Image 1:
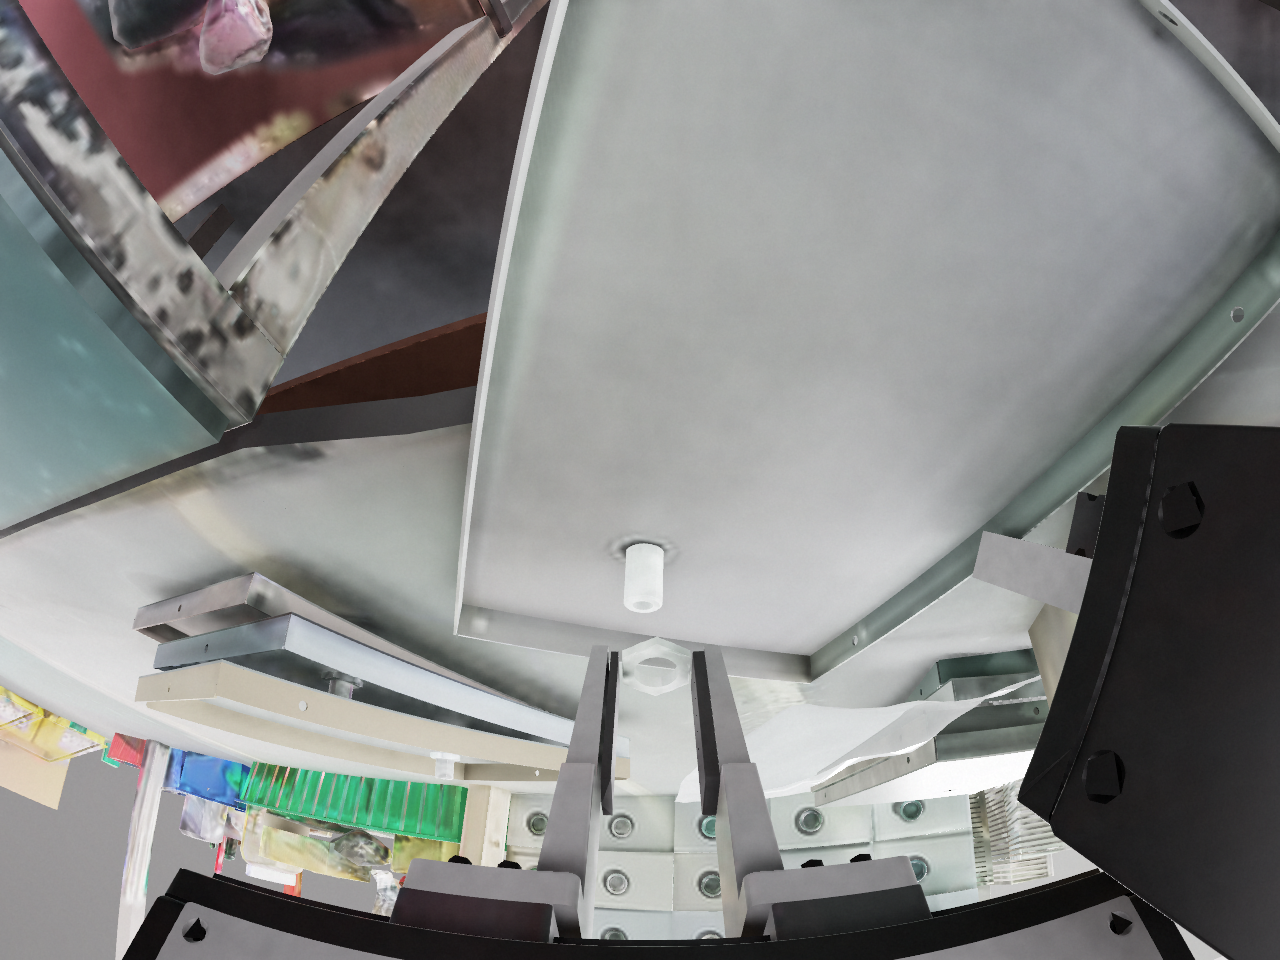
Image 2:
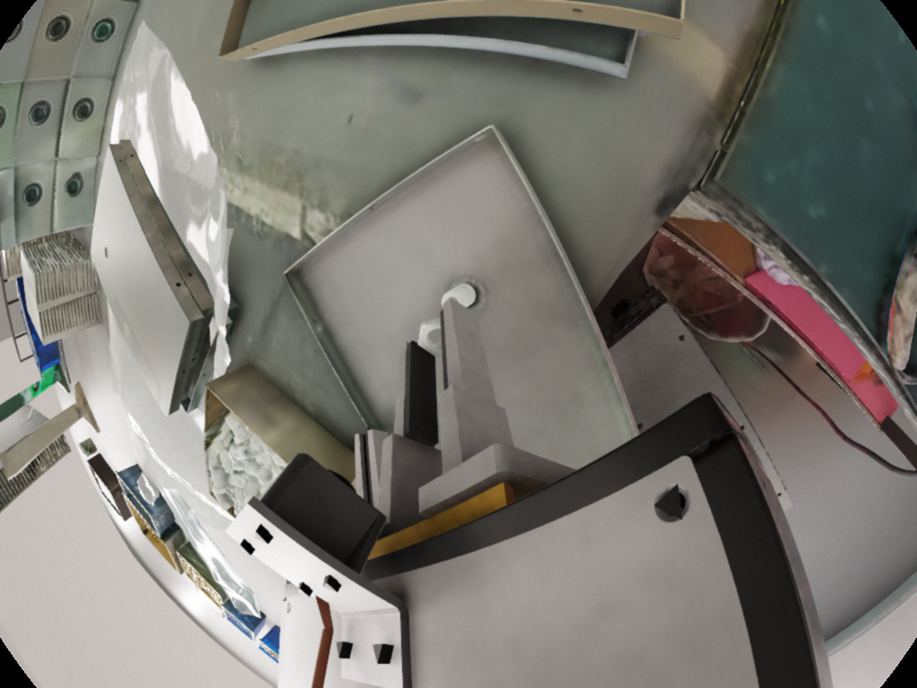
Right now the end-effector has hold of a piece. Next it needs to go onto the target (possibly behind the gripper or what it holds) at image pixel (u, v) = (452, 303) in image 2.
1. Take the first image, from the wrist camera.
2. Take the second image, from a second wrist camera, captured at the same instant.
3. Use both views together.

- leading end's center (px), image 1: (655, 662)
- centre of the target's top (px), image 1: (642, 605)
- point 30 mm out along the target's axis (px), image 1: (638, 707)
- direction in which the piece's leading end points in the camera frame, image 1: [0.00, -0.50, 0.87]
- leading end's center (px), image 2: (441, 334)
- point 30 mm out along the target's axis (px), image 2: (424, 321)
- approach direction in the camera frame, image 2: [0.34, -0.33, 0.88]
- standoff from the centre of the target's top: 19.7 mm
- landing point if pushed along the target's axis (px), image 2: (457, 321)
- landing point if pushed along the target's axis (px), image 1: (657, 594)
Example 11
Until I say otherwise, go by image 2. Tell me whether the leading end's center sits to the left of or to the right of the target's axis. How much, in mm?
2.5 mm right
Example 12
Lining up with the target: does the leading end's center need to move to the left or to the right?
left
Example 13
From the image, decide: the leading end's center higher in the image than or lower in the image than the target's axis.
lower
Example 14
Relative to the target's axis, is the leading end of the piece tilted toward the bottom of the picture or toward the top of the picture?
up
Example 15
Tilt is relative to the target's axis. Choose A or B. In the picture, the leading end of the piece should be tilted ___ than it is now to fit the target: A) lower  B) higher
A
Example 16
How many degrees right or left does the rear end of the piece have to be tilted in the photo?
15° left.
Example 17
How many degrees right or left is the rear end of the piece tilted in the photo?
15° right.
